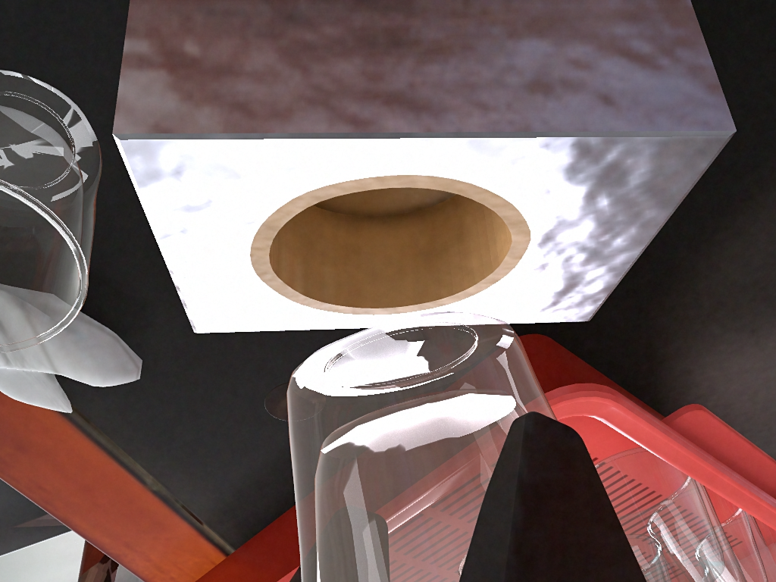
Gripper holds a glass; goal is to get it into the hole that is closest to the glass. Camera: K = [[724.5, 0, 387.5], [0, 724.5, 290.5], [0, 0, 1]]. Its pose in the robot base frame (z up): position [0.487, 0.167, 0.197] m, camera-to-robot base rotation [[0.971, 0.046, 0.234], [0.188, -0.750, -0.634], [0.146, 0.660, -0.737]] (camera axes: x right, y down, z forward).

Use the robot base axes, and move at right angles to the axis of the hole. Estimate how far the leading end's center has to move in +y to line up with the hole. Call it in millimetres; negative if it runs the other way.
-12.4

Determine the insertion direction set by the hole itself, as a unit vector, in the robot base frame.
[0.00, 0.37, -0.93]

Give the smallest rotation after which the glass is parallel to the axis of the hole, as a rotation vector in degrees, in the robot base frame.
[0, -8, -3]

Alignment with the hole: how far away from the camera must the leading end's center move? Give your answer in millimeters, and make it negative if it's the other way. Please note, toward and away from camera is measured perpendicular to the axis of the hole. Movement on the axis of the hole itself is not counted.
13.5

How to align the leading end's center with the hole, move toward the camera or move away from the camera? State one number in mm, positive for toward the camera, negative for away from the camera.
-13.5

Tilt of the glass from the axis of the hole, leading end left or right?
left

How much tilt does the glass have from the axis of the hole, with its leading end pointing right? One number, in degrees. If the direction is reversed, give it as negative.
-8.0

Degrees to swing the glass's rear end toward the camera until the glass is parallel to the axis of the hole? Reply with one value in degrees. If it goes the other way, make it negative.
1.8

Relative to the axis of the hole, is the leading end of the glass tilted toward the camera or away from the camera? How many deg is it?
toward, 1.8°

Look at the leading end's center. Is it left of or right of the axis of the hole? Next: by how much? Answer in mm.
right, 1.3 mm

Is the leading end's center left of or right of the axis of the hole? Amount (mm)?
right, 1.3 mm

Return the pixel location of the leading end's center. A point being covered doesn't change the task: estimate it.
(404, 354)

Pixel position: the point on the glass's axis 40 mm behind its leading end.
(454, 568)

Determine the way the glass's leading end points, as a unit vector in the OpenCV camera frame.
[-0.20, -0.89, 0.42]

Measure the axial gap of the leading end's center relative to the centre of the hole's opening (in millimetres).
29.6 mm

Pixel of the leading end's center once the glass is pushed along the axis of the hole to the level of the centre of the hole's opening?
(393, 225)
